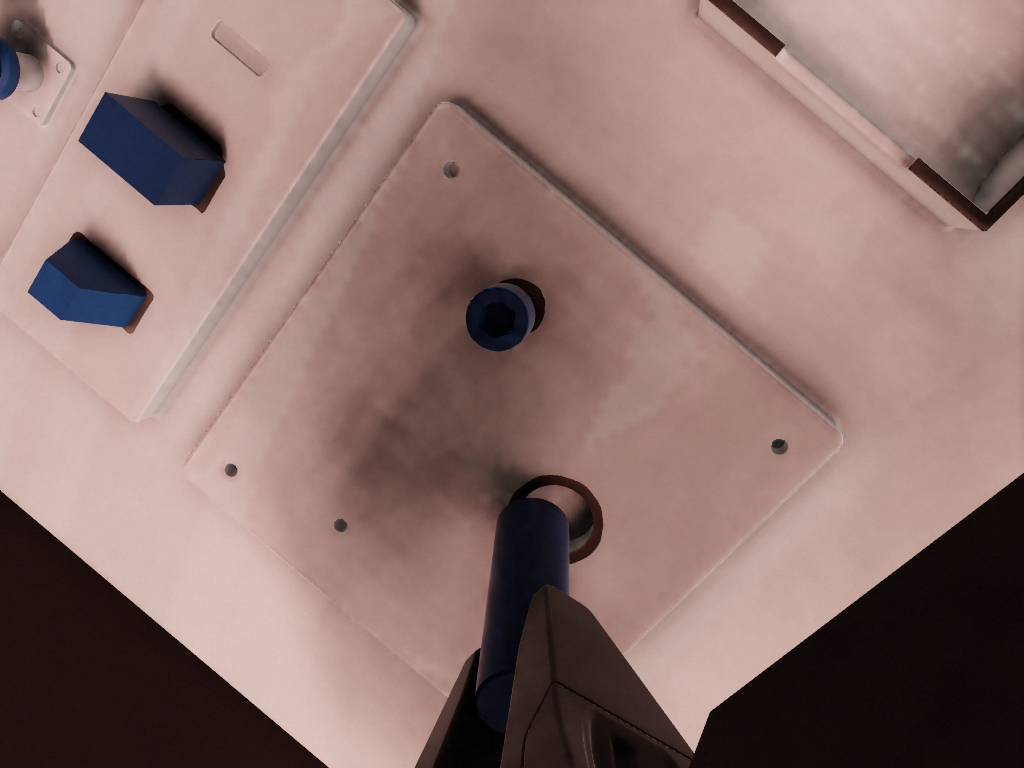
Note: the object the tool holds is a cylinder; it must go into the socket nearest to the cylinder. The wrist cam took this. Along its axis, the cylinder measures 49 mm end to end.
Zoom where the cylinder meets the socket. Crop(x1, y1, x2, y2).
crop(430, 480, 620, 670)
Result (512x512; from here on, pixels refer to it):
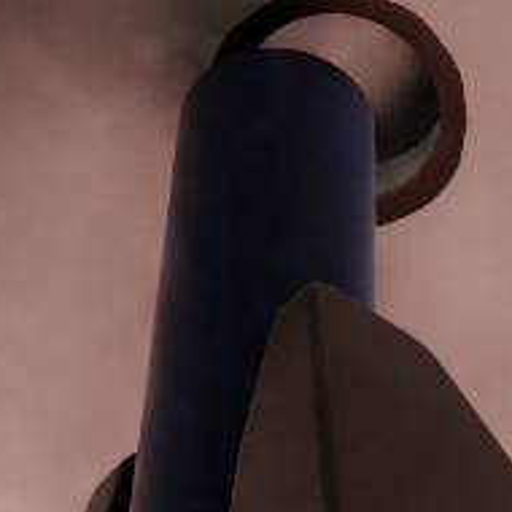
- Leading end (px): (276, 125)
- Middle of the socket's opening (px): (338, 110)
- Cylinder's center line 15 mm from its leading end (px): (269, 245)
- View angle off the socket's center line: 24°
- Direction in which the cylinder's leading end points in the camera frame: [0.06, -0.45, 0.89]
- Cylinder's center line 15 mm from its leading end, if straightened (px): (243, 204)
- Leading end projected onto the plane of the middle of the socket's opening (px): (287, 99)
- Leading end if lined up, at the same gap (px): (329, 135)

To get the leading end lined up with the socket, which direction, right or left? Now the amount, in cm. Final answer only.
0.4 cm right

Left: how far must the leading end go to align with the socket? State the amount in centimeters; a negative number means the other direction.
-0.4

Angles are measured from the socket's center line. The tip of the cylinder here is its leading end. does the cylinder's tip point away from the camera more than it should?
no

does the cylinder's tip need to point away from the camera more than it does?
yes

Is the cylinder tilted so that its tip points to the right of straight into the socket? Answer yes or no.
no

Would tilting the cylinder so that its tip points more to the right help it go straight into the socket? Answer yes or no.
yes
